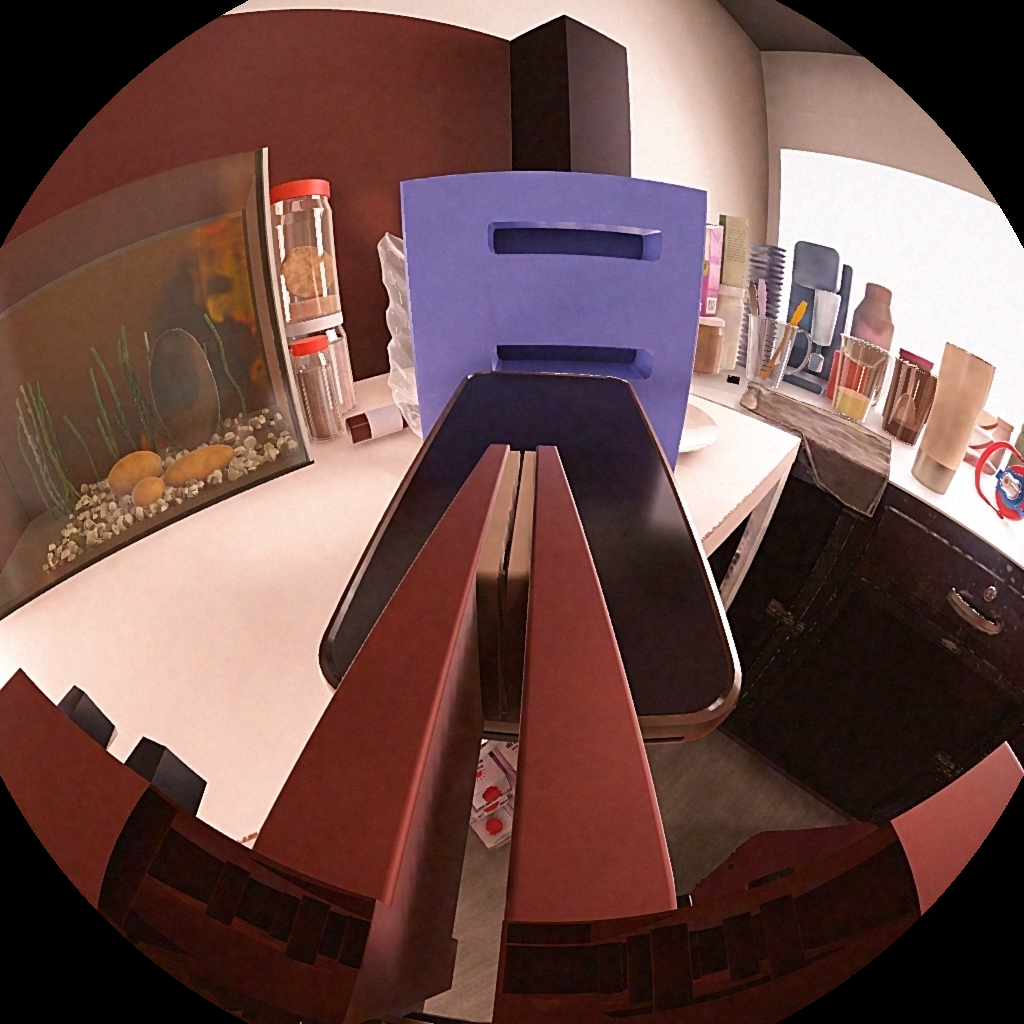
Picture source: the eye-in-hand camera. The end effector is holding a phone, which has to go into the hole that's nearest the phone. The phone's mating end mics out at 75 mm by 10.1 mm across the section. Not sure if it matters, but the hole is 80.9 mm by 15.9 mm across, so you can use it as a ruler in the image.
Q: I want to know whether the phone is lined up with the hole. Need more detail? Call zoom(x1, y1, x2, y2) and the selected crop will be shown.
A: zoom(330, 200, 730, 600)
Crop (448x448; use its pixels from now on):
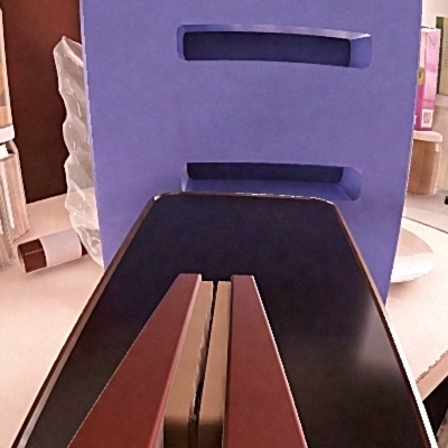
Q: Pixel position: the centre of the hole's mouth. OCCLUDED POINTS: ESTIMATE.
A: (273,180)
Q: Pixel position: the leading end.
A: (243,202)
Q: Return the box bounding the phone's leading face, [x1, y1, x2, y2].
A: [167, 190, 321, 216]
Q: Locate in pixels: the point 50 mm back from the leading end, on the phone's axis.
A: (241,255)
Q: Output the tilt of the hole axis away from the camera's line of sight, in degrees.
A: 15°
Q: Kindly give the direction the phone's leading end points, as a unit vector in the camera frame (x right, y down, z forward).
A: [0.09, -0.61, 0.78]
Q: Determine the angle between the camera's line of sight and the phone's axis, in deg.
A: 19°
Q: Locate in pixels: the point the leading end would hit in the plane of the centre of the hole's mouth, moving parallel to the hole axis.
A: (242,192)
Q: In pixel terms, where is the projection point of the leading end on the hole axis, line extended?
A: (277,189)
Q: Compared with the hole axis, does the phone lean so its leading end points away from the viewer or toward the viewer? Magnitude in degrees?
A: toward, 1°
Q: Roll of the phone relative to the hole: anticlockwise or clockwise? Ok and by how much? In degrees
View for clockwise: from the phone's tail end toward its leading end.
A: clockwise, 1°
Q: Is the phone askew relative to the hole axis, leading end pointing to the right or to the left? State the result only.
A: right
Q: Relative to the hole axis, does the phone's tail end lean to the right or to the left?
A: left
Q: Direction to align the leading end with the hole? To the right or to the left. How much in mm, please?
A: right, 15.0 mm
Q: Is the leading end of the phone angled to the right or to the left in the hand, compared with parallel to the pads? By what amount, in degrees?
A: right, 1°
